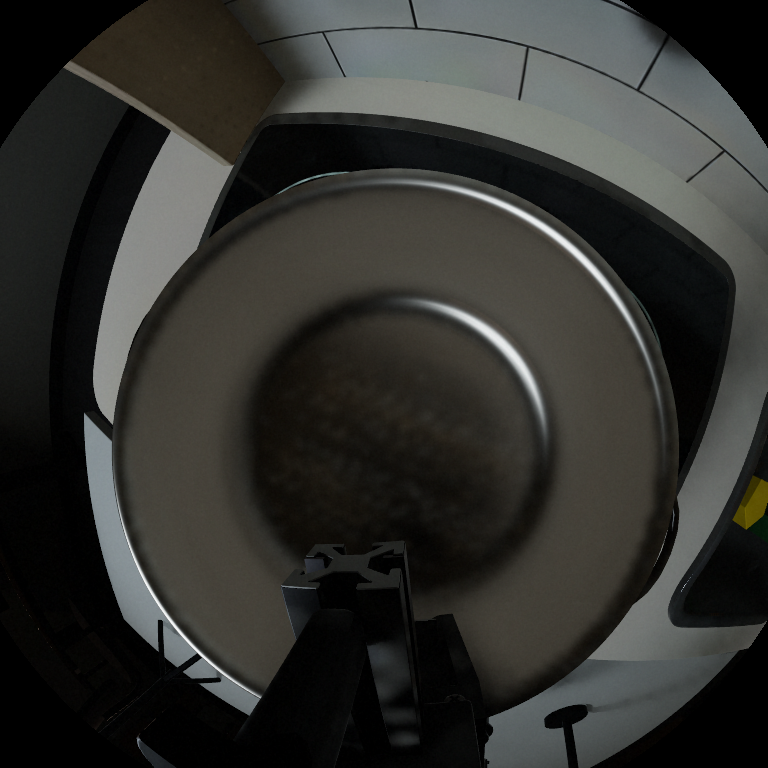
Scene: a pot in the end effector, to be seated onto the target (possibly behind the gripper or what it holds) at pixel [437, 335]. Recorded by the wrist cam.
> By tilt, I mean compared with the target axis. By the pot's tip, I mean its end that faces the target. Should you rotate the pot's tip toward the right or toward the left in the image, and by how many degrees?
Toward the right, 6°
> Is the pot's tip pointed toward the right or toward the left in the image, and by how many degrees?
Toward the left, 6°
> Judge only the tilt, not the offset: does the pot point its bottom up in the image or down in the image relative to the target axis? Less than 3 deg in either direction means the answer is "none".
Down
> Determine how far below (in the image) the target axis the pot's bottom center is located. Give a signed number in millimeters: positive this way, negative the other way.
38.6
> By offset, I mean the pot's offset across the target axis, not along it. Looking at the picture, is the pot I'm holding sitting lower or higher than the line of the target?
lower
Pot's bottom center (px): (389,451)
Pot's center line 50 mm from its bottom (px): (361,456)
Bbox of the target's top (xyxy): [164, 124, 730, 603]
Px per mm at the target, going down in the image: 2.6
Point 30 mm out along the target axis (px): (431,326)
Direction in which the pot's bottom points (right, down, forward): [0.11, 0.20, 0.97]
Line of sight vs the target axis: 6 deg
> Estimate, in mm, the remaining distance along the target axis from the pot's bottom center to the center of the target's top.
Hard to tell from nearly end-on: about 22 to 35 mm. A side view would help.
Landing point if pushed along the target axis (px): (402,434)
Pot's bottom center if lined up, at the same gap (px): (433,328)
